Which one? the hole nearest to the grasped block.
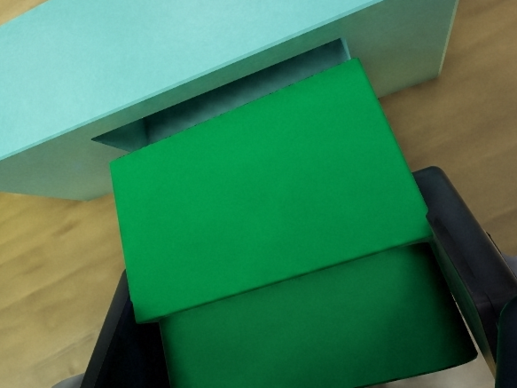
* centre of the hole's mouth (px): (229, 110)
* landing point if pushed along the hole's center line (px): (236, 107)
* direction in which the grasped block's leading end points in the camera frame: [-0.23, -0.88, 0.42]

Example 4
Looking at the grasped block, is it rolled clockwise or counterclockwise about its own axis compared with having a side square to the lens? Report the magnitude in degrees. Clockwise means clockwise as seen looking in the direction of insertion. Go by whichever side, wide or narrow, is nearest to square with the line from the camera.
counterclockwise, 13°

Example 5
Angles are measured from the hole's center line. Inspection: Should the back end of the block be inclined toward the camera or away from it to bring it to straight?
The back end should be inclined 7° away from the camera.

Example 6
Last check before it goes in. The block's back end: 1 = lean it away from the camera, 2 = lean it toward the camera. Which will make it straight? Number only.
1
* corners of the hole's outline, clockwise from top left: (89, 139), (344, 36), (357, 83), (152, 159)
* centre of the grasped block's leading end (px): (244, 134)

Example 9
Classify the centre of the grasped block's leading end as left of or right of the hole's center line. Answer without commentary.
right

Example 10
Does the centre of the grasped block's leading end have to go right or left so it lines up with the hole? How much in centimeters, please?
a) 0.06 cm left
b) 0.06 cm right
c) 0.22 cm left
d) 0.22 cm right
c
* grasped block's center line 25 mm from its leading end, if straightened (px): (272, 230)
